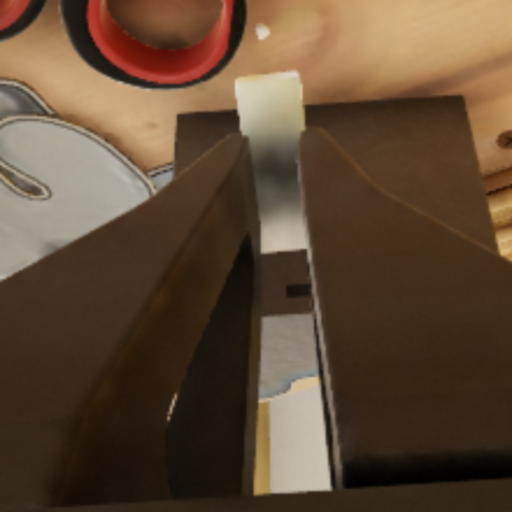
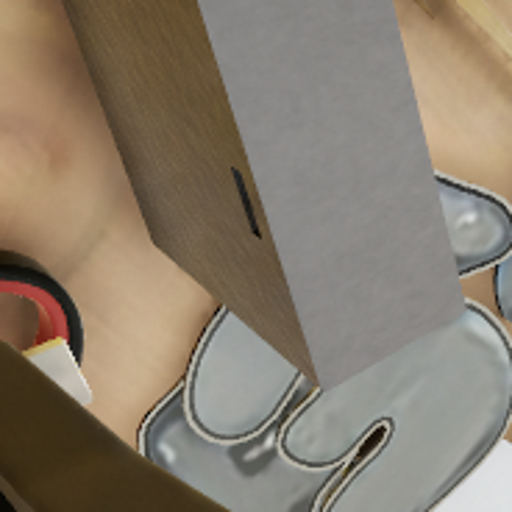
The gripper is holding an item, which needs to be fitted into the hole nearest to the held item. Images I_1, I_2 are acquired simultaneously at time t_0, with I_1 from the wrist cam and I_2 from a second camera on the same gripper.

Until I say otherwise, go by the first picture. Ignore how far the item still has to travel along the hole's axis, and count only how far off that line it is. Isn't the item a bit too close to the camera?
Yes
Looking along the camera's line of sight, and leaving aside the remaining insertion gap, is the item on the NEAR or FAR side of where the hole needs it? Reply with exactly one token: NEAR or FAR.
NEAR
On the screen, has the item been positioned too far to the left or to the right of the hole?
It has been positioned too far to the left.
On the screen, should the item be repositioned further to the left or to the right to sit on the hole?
It should be repositioned further to the right.
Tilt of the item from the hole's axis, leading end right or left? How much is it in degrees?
Right, 1°
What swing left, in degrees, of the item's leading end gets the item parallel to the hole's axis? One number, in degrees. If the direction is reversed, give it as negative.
1
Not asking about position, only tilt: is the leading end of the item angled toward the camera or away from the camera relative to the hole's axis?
Toward
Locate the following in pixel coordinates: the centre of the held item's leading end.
(288, 248)
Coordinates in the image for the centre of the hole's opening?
(312, 289)
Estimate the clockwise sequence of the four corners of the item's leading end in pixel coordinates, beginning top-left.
(258, 246), (317, 241), (317, 249), (258, 254)
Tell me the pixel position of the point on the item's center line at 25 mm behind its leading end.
(269, 107)
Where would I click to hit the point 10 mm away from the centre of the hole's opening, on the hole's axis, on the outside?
(310, 259)
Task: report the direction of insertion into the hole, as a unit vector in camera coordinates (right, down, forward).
[0.03, 0.66, 0.75]
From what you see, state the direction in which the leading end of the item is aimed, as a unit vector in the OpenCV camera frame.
[0.08, 0.81, 0.58]
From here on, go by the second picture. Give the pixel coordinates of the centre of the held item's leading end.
(79, 368)
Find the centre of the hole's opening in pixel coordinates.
(246, 203)
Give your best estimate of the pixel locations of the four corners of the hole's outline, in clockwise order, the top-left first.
(230, 165), (240, 172), (262, 240), (252, 232)
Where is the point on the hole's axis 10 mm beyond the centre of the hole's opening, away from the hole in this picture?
(171, 243)
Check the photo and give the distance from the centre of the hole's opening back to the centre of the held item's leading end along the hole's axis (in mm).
26.7 mm
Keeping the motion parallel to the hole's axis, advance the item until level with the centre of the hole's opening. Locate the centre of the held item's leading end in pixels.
(290, 251)
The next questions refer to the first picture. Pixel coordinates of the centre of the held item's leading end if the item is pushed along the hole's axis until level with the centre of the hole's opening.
(297, 334)
